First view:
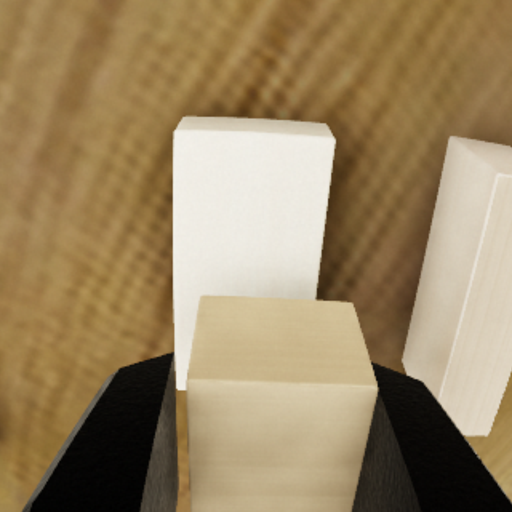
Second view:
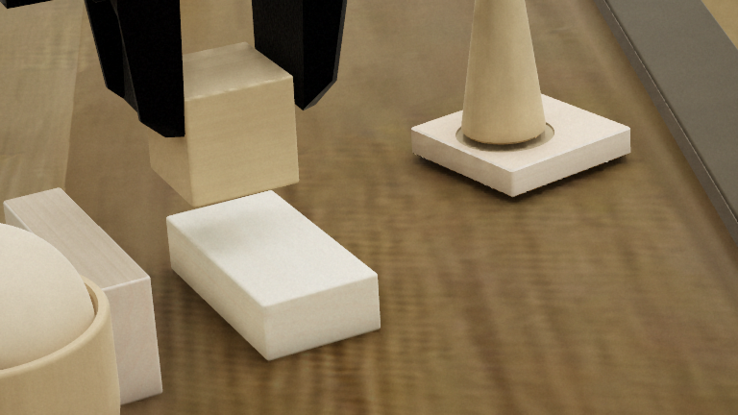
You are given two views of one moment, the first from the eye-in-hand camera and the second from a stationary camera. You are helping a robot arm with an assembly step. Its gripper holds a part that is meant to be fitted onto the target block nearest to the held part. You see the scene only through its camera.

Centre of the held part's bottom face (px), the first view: x=271, y=361
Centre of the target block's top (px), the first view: x=245, y=275
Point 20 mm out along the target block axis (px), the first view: x=245, y=324
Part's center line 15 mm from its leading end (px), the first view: x=274, y=408
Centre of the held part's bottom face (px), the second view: x=224, y=175
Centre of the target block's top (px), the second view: x=267, y=243
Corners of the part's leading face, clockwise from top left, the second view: x=150, y=168, x=253, y=144, x=300, y=183, x=193, y=209
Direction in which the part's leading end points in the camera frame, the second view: [0.04, 0.91, 0.42]
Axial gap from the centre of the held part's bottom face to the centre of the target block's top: 16 mm
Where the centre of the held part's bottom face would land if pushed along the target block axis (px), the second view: x=229, y=233
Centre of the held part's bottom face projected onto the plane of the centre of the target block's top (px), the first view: x=269, y=321
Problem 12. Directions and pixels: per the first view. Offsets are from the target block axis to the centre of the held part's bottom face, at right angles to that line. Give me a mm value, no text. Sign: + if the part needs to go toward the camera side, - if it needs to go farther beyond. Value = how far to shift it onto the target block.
11
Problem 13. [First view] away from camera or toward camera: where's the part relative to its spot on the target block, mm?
away from camera, 11 mm
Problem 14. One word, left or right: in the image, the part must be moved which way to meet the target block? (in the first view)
left
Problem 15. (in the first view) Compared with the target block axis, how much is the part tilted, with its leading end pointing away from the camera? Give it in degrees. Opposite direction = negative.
1
